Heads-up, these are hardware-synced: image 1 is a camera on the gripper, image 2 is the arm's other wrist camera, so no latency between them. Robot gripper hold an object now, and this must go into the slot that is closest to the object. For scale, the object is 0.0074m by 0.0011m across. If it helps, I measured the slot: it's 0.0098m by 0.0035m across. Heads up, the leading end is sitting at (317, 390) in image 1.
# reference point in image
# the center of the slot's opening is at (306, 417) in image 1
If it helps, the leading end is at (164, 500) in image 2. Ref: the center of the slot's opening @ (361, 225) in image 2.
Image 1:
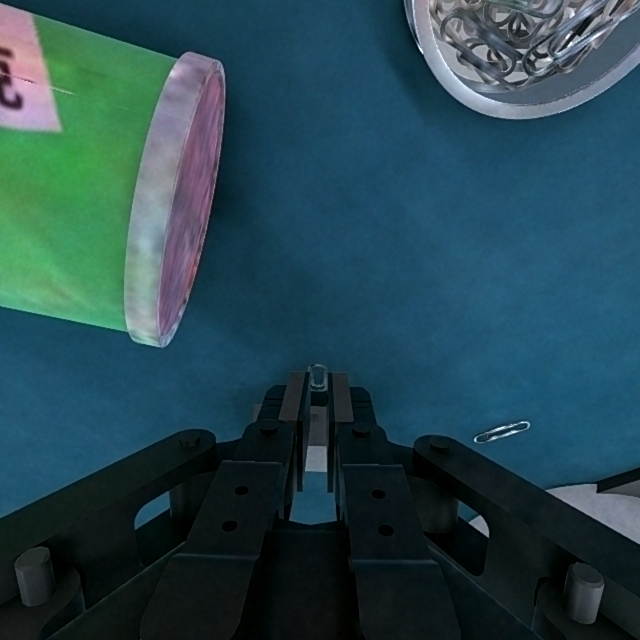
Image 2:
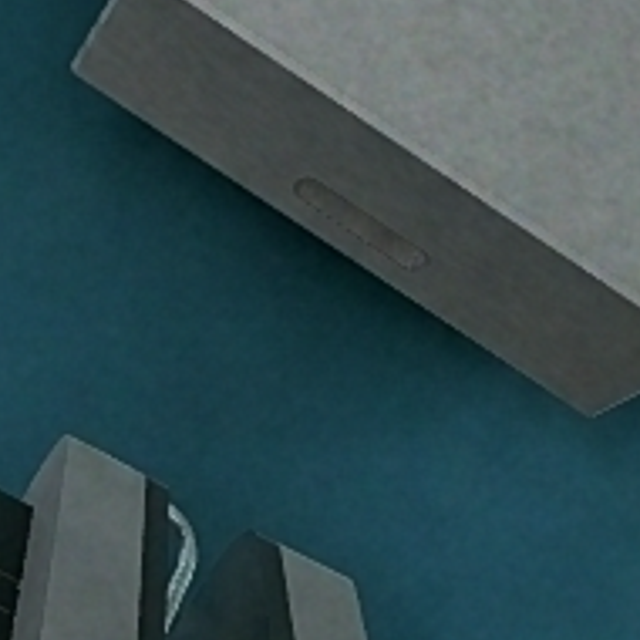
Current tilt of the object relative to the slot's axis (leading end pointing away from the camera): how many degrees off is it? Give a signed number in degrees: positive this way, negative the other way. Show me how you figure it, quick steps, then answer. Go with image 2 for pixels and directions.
If it were straight, the object would be seen about 73° from end-on
It's seen about 62° from end-on
Its back end leans 73 - 62 = 11° nearer to the camera, so its leading end points further from the camera
Answer: 11
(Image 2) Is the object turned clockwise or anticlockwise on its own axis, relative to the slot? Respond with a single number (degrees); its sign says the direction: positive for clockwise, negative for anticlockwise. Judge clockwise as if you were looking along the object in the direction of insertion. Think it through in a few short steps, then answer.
Across its leading end, its midline runs from (125, 478) to (202, 522)
Matched to the slot, that would run from (125, 479) to (202, 521)
So it's rolled about 2° clockwise
Answer: 2
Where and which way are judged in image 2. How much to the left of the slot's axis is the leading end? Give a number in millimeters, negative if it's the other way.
1.9
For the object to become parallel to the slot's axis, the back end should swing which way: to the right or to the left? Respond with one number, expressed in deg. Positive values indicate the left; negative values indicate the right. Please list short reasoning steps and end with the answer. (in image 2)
Leading end at (164, 500)
10 mm back along its center line: (107, 625)
If it were straight, that would be at (88, 626)
The difference has a component of 15.9 px to the right
At about 15.44 px/mm, that's 15.9 / 15.44 = 1.0 mm
Its back end leans asin(1.0 / 10) = 6° that way, so its leading end points to the left
Answer: 6
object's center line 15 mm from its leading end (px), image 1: (318, 377)
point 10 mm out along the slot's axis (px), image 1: (308, 406)
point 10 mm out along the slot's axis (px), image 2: (292, 341)
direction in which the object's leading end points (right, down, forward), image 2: [0.39, -0.82, 0.42]
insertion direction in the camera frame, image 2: [0.50, -0.83, 0.25]
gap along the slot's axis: 24.6 mm
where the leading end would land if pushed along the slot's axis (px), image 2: (339, 208)
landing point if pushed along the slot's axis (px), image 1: (310, 418)
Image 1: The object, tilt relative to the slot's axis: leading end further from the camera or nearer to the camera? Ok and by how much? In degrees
further, 12 deg
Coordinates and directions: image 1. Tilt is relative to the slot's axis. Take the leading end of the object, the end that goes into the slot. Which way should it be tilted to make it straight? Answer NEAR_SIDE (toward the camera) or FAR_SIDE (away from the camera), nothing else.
NEAR_SIDE
